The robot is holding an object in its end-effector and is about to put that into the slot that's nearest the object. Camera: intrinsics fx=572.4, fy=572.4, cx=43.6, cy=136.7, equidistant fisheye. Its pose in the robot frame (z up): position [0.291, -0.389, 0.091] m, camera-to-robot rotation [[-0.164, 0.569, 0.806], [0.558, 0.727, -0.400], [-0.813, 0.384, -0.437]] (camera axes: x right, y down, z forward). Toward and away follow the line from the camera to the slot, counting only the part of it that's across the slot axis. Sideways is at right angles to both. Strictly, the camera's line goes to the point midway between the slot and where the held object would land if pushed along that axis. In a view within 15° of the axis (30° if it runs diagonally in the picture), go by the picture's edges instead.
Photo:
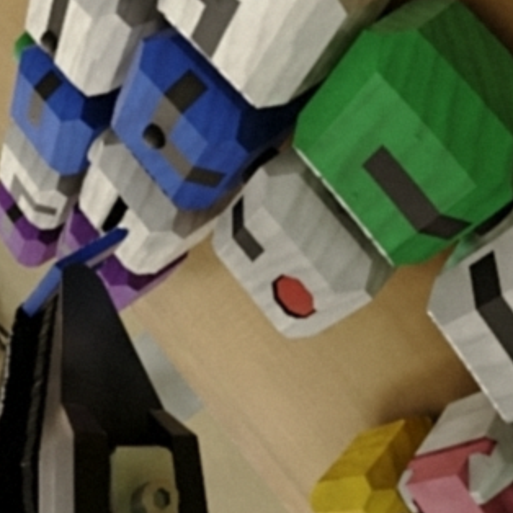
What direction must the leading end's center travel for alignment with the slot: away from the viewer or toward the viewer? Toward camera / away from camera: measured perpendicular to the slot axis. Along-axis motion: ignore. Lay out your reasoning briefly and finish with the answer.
Leading end at (112, 248), slot at (112, 218)
Gap along the axis ≈ 6.5 mm
Pushed straight in, it lands at (135, 234)
Its miss has a component of 11.4 px toward the viewer
Scale that way ≈ 2.17 px/mm
Offset = 11.4 / 2.17 = 5.3 mm
Final answer: Away
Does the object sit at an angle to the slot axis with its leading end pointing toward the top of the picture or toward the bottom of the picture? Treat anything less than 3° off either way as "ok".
ok
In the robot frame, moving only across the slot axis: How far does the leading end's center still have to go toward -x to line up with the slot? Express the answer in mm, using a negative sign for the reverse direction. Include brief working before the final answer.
Move toward the bottom of the picture ≈ -5.7 mm, along [0.23, 0.97, 0.00]
Move away from the viewer ≈ 5.3 mm, along [0.97, -0.23, 0.00]
x: -5.7 × 0.23 + 5.3 × 0.97 = 3.8 mm
Final answer: -3.8
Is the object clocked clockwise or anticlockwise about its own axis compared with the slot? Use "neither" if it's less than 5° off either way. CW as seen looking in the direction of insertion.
neither
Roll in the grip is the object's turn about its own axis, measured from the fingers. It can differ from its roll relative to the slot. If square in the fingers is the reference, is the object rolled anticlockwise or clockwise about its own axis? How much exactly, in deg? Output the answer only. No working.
Anticlockwise, 1°
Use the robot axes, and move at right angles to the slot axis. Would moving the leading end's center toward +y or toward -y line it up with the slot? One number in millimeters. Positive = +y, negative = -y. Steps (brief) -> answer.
Move toward the bottom of the picture ≈ -5.7 mm, along [0.23, 0.97, 0.00]
Move away from the viewer ≈ 5.3 mm, along [0.97, -0.23, 0.00]
y: -5.7 × 0.97 + 5.3 × -0.23 = -6.7 mm
Final answer: -6.7
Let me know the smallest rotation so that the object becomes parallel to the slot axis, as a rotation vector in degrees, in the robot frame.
[4, 19, 0]
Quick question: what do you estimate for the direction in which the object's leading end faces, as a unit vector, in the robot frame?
[0.33, -0.07, -0.94]
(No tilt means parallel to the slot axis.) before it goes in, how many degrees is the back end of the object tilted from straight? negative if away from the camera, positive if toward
+19°
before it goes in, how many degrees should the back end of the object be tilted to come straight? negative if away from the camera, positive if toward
-19°
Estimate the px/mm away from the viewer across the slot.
2.1
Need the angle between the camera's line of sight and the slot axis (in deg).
62°
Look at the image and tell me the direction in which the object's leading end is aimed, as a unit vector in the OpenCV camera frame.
[0.68, -0.23, 0.70]
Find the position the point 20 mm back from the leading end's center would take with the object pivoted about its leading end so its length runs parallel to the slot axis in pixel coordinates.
(35, 295)
